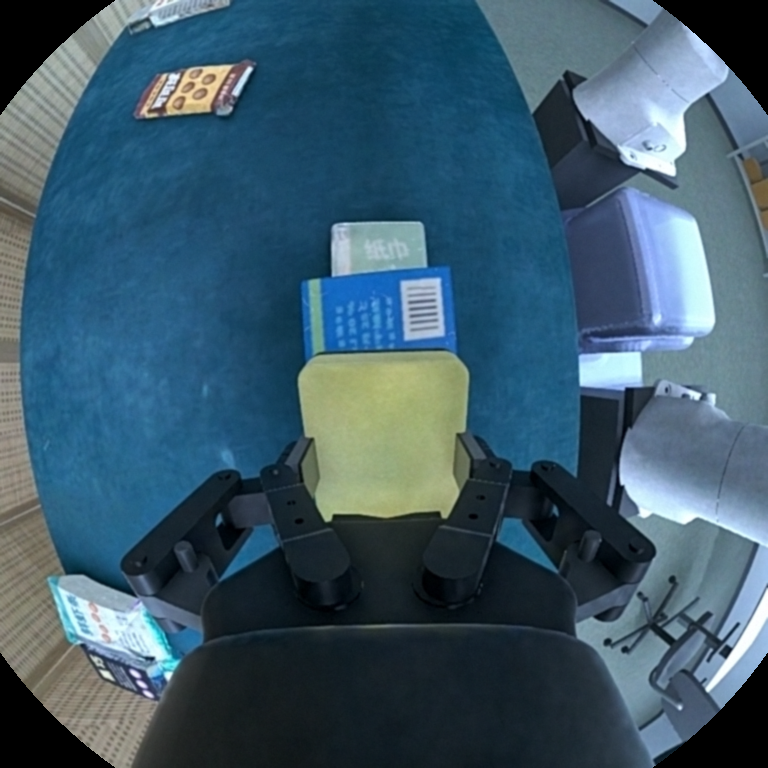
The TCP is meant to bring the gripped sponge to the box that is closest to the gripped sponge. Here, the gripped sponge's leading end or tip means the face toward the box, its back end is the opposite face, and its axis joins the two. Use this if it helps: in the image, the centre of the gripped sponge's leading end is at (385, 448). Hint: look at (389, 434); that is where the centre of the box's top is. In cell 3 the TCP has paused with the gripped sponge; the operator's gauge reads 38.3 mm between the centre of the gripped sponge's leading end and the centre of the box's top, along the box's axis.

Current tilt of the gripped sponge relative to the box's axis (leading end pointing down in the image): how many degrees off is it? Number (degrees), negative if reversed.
-16
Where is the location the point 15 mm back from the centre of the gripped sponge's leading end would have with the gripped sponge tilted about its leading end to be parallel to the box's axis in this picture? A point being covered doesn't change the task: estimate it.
(388, 456)
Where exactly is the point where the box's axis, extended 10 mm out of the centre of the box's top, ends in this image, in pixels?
(391, 437)
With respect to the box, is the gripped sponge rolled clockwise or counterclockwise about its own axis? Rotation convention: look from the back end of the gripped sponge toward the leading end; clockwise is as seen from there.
Clockwise
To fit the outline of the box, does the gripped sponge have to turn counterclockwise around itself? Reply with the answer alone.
Yes
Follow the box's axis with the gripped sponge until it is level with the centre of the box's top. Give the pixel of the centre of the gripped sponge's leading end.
(379, 434)
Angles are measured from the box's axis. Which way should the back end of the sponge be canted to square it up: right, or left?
It should be canted right.
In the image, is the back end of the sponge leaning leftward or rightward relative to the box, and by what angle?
Leftward, 5°
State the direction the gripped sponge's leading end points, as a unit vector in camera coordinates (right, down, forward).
[-0.01, -0.32, 0.95]
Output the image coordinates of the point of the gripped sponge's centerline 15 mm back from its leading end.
(386, 463)
